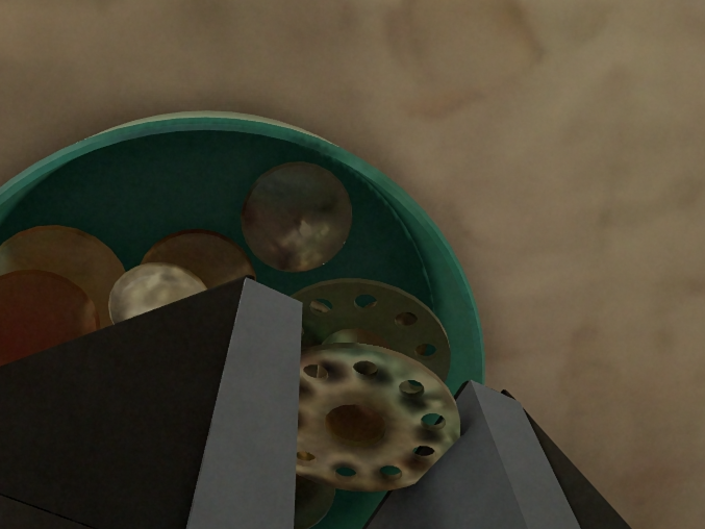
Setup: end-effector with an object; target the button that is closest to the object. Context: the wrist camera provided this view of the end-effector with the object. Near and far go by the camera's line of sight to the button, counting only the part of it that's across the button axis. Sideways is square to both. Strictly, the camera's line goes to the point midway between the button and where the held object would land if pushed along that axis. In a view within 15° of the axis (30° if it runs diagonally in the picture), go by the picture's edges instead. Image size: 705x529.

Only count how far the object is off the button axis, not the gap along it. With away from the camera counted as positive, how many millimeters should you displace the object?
-6.1 mm
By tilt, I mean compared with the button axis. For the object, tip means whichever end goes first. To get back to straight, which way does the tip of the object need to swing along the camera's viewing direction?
Away from the camera
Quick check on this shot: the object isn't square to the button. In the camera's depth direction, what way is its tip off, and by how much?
Toward the camera, 8°
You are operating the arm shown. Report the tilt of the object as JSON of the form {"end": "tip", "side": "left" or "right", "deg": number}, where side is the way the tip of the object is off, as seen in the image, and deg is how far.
{"end": "tip", "side": "right", "deg": 22}
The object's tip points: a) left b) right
b
